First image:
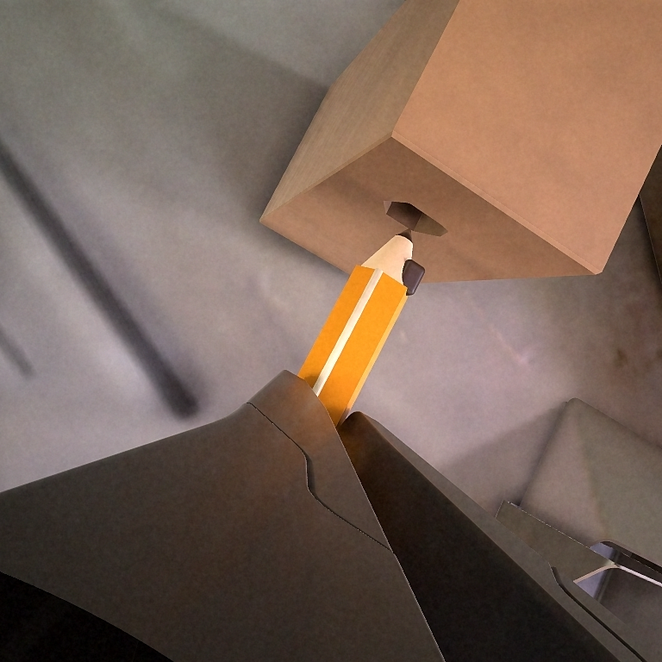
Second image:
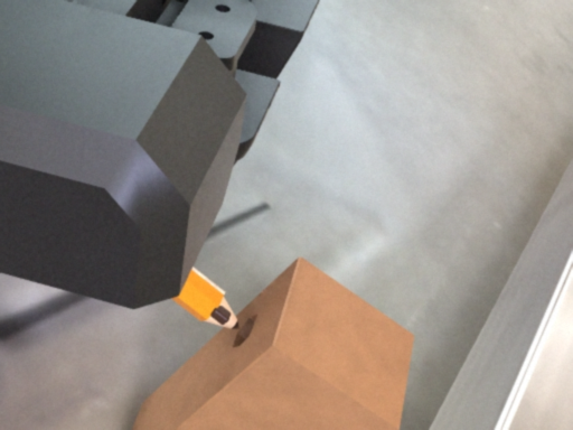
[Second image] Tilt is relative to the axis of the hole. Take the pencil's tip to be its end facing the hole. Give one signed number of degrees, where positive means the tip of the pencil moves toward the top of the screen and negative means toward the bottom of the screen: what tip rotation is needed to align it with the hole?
4
